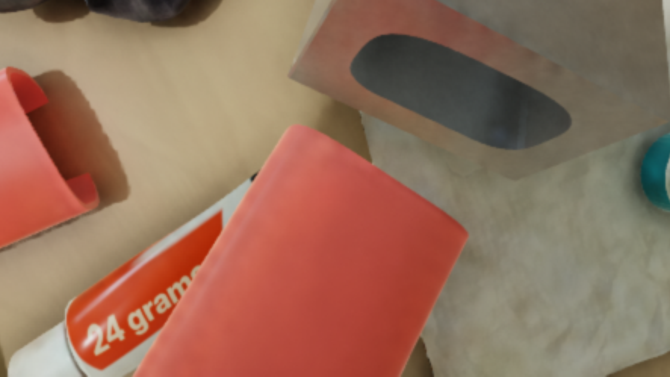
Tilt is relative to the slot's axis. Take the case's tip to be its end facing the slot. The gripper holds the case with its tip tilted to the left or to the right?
The tip is tilted to the right.
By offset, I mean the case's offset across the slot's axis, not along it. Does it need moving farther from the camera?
No.
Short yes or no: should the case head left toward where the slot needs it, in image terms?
No
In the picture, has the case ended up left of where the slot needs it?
Yes
